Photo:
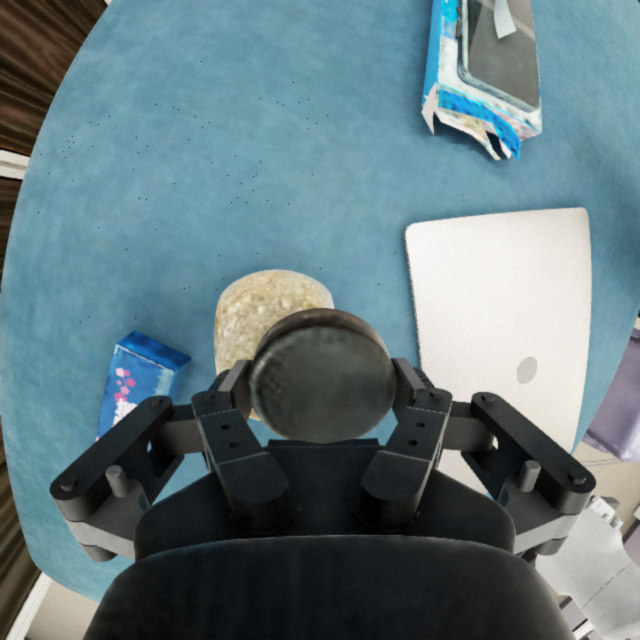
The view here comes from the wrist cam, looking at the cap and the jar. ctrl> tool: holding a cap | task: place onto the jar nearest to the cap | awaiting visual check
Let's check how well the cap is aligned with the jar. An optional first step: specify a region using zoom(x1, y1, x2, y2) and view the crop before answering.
zoom(130, 250, 480, 600)
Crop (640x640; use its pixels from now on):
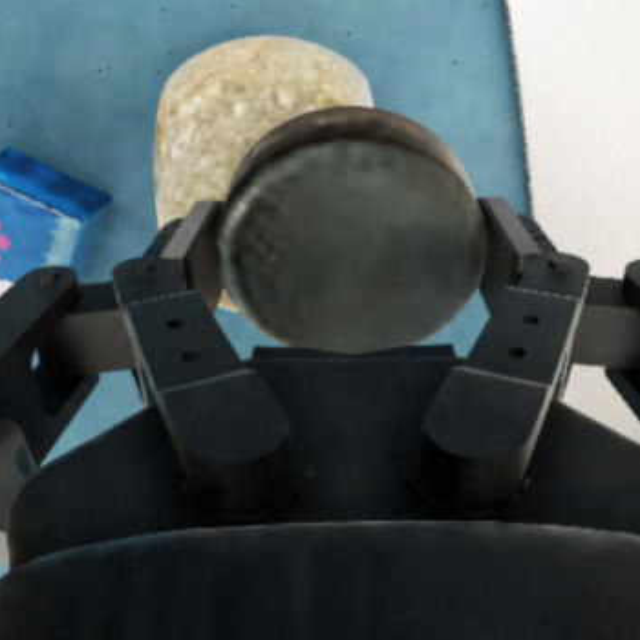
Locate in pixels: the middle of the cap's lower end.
(350, 222)
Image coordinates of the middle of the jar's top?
(265, 232)
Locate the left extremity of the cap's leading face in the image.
(227, 227)
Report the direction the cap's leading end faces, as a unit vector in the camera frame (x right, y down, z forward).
[0.00, -0.40, 0.92]
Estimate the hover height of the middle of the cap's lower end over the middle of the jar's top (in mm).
9.8 mm
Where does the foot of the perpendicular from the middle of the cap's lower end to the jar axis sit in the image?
(265, 246)
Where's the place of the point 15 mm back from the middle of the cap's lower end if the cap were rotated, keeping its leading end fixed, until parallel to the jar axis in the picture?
(357, 245)
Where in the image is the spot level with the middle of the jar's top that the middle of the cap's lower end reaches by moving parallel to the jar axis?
(346, 208)
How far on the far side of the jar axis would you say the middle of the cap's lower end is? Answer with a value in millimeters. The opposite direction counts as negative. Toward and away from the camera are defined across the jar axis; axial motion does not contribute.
-4.5
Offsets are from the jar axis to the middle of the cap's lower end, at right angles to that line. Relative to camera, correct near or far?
Far
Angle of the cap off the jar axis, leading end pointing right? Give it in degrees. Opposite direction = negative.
+7
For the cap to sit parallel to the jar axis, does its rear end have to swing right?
yes
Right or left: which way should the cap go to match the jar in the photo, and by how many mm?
Left, 23.0 mm
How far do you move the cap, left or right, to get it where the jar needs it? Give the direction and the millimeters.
23.0 mm left
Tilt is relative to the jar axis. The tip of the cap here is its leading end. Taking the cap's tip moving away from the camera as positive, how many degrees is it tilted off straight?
-9°
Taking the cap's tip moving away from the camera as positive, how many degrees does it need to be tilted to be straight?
9°
